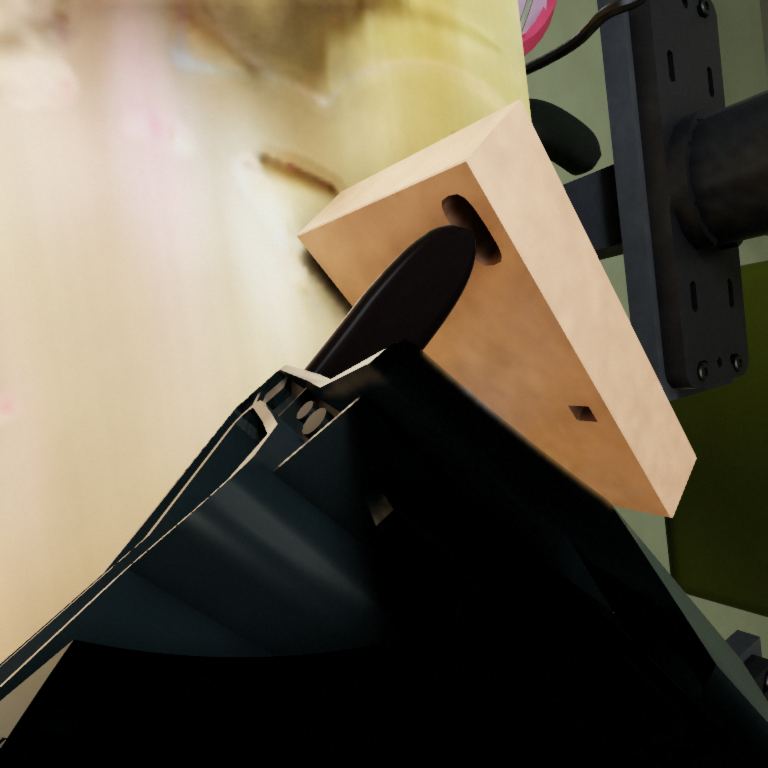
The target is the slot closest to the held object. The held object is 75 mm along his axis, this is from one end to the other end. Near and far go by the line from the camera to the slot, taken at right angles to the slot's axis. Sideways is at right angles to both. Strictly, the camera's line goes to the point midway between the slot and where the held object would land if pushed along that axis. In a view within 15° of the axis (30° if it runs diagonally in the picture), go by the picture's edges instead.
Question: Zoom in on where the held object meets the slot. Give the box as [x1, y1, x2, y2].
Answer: [270, 80, 580, 390]
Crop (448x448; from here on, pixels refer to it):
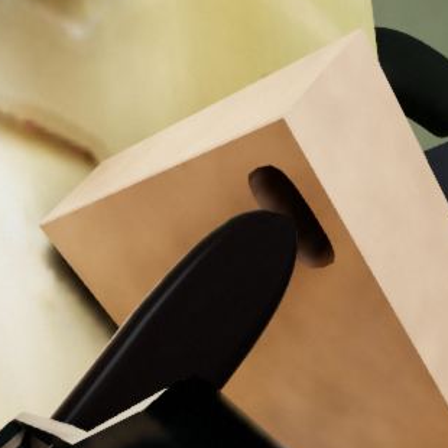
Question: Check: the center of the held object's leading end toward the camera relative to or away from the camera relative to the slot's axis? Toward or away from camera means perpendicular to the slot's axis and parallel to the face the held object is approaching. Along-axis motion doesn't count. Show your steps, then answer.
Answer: Leading end at (282, 222), slot at (291, 219)
Gap along the axis ≈ 6.5 mm
Pushed straight in, it lands at (305, 194)
Its miss has a component of 27.6 px toward the camera
Scale that way ≈ 5.02 px/mm
Offset = 27.6 / 5.02 = 5.5 mm
Final answer: toward
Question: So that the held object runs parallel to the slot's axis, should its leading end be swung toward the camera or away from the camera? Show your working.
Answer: Leading end at (282, 222)
30 mm back along its center line: (149, 381)
If it were straight, that would be at (161, 372)
The difference has a component of 17.2 px away from the camera
At about 3.7 px/mm, that's 17.2 / 3.7 = 4.6 mm
Its tail end leans asin(4.6 / 30) = 9° that way, so its leading end points toward the camera
Final answer: away
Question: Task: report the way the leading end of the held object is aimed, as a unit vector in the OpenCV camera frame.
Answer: [0.61, -0.75, 0.26]
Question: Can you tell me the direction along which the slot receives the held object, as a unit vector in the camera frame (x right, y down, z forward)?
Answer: [0.56, -0.72, 0.41]
